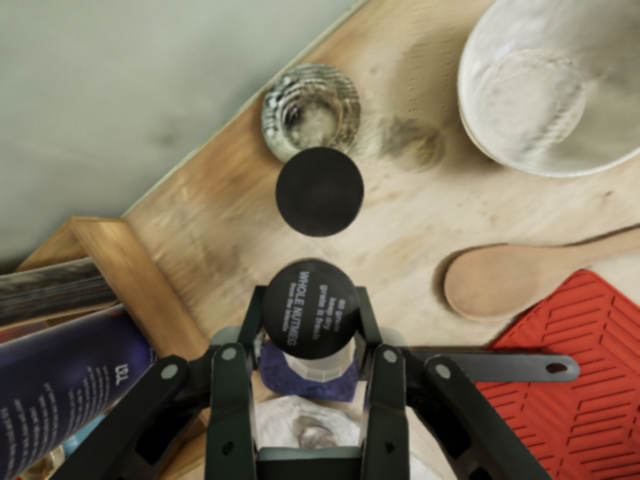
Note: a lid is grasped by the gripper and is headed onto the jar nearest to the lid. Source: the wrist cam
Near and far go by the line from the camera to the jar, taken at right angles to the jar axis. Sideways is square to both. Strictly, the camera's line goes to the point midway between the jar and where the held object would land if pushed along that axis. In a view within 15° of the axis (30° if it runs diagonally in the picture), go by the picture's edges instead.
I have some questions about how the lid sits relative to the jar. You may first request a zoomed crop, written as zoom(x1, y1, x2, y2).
zoom(190, 190, 460, 460)
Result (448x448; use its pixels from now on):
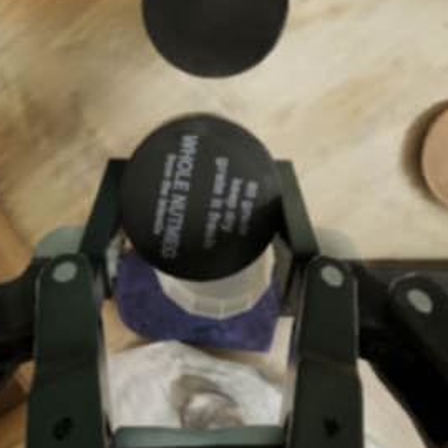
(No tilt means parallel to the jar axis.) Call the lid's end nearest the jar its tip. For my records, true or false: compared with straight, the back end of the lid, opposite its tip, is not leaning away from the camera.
True
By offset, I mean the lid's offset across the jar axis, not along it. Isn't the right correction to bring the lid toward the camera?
No
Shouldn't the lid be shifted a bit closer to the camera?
No
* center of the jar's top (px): (211, 260)
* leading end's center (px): (200, 186)
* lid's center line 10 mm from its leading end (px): (201, 196)
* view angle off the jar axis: 30°
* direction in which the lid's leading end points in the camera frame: [-0.07, -0.02, 1.00]
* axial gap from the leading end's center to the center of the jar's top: 8.6 mm
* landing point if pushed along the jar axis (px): (204, 178)
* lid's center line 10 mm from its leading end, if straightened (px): (194, 197)
